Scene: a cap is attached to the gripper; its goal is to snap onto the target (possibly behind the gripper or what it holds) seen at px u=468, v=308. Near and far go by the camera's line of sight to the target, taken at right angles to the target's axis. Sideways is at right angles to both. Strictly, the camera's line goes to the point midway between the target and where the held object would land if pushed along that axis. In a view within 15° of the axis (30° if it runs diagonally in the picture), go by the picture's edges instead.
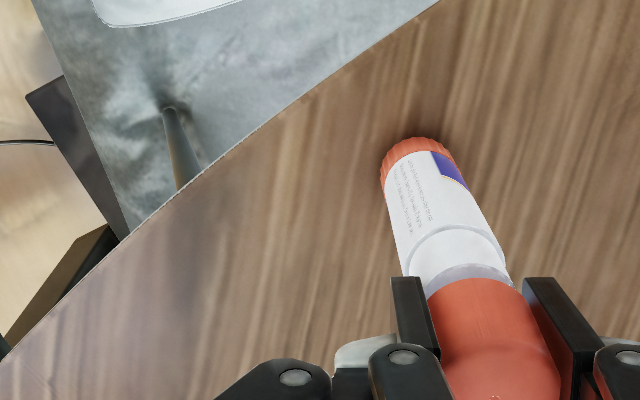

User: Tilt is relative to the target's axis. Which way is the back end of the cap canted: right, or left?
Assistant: It's canted left.
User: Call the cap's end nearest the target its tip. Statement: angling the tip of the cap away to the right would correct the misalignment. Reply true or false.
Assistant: false
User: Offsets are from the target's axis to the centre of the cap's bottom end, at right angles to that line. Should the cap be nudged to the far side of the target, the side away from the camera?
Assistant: No
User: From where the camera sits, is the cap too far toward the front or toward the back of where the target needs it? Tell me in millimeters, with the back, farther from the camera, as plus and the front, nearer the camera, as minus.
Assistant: +2.8 mm
